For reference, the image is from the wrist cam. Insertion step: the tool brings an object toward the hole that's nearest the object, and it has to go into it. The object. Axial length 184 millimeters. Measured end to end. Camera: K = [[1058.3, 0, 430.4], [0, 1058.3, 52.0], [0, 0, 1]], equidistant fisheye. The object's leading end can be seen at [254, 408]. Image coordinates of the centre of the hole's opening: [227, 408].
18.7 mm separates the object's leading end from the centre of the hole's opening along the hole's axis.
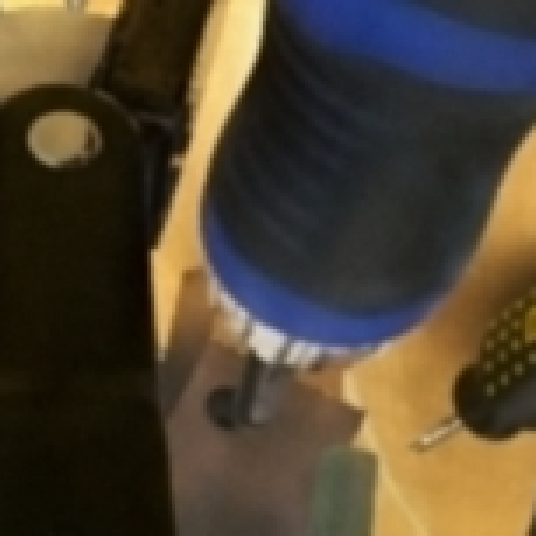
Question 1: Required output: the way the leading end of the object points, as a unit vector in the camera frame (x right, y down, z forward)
[-0.28, 0.60, 0.75]
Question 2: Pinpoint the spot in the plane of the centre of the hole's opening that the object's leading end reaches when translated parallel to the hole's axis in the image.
[246, 426]
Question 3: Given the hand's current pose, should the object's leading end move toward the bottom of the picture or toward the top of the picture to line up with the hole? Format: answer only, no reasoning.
Up
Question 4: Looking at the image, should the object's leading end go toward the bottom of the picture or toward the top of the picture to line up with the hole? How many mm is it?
3 mm up
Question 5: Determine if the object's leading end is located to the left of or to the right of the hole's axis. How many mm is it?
4 mm right
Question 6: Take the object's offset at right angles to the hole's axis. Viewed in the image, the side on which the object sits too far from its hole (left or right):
Right
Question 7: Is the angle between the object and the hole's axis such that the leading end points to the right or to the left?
Left
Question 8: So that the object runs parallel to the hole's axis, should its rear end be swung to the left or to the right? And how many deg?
3° left
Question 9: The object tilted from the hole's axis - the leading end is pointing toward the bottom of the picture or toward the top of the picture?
Down
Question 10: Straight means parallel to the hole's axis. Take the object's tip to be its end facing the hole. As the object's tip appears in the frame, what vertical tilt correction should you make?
Tip tilted up
